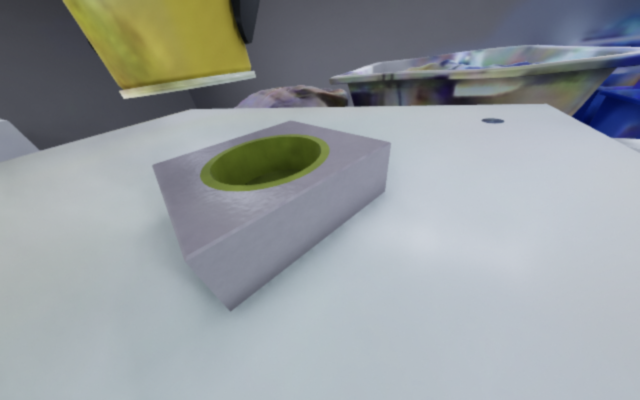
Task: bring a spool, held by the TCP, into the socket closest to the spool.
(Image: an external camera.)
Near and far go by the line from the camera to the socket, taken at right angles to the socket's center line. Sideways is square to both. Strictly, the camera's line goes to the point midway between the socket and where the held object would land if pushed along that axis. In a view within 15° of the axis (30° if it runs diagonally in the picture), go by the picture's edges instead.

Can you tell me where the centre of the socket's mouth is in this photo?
x=267, y=155
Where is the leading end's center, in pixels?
x=197, y=86
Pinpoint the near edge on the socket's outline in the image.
x=281, y=178
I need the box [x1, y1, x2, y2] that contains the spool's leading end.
[124, 77, 255, 99]
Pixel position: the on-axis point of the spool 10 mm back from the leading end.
x=179, y=46
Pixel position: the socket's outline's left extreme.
x=209, y=171
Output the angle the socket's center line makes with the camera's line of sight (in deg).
69
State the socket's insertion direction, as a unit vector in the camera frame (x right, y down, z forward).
[0.11, 0.79, 0.60]
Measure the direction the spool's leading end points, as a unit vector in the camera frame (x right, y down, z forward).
[0.13, 0.80, 0.59]
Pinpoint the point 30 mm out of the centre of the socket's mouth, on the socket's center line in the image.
x=238, y=58
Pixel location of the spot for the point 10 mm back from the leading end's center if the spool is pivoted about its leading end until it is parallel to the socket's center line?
x=179, y=46
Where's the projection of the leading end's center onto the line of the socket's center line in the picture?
x=245, y=80
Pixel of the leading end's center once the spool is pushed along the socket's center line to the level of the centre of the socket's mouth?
x=228, y=158
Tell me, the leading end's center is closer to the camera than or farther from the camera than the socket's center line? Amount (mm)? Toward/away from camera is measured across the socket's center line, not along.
8.2 mm farther
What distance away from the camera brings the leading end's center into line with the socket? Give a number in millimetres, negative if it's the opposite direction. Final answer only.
-8.2
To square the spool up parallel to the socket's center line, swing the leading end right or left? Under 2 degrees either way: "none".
none
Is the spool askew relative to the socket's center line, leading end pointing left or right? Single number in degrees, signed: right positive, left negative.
1
